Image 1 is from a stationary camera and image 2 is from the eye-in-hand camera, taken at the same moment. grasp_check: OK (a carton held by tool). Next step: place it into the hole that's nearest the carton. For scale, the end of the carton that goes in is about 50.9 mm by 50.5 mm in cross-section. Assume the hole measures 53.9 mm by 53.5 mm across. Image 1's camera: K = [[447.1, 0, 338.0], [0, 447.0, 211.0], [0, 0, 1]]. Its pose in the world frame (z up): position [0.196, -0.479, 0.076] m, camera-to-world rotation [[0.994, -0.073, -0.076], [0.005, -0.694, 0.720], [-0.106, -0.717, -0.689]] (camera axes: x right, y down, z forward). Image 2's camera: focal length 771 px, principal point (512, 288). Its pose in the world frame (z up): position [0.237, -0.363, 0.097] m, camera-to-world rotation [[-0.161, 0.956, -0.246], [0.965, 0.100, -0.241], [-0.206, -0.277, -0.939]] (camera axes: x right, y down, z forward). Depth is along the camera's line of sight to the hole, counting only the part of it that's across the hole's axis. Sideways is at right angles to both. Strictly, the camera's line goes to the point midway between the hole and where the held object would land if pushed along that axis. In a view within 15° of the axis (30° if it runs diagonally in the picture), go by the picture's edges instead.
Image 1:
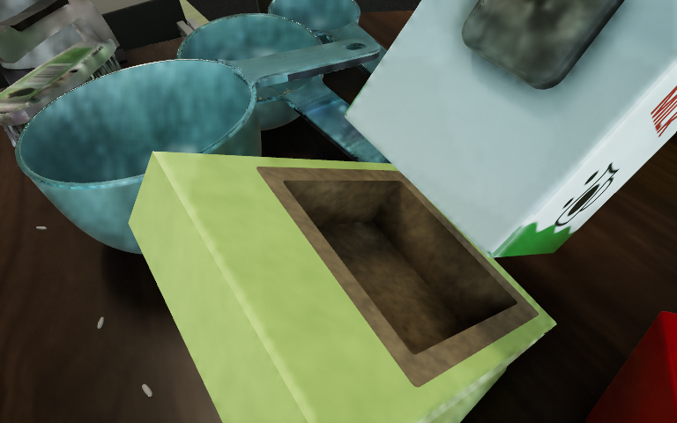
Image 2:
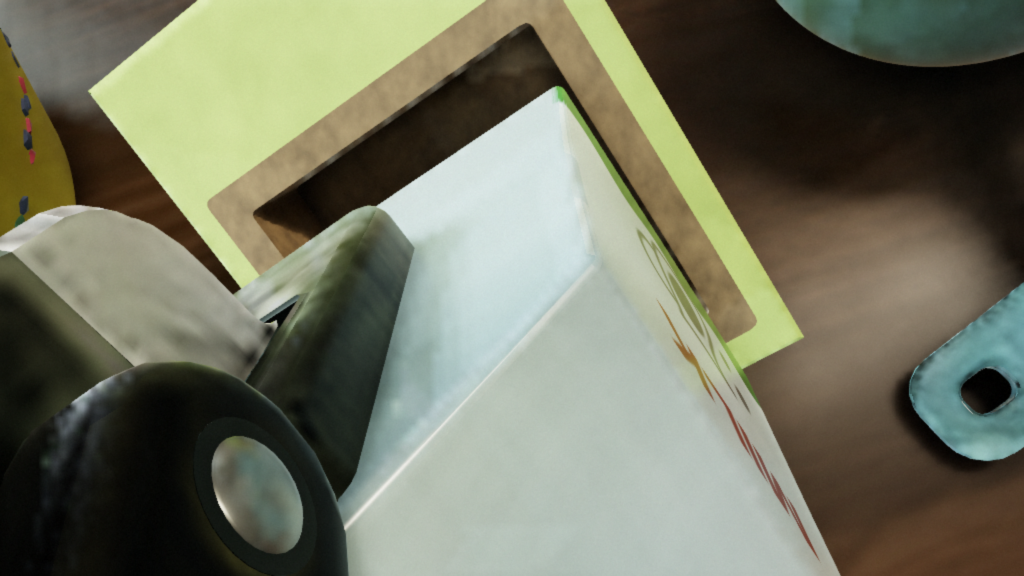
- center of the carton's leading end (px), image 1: (452, 189)
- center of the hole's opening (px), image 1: (405, 245)
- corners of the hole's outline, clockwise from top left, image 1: (280, 180), (401, 180), (518, 303), (413, 355)
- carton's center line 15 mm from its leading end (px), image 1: (490, 144)
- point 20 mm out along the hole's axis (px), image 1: (450, 189)
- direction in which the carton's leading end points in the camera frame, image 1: [-0.54, 0.75, 0.38]
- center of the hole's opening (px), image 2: (479, 264)
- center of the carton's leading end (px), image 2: (502, 336)
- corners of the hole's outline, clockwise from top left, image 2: (250, 213), (528, 17), (713, 316), (439, 463)
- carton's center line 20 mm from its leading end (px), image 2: (499, 419)
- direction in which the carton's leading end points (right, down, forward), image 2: [0.01, -0.42, 0.91]
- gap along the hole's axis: 17.8 mm
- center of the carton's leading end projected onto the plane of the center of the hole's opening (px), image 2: (516, 293)
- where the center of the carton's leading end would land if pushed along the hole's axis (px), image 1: (415, 236)
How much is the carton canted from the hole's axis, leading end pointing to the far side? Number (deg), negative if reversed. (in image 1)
-8
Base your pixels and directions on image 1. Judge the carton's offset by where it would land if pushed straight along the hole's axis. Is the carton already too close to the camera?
No
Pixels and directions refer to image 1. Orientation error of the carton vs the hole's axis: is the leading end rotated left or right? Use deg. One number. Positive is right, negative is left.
-1
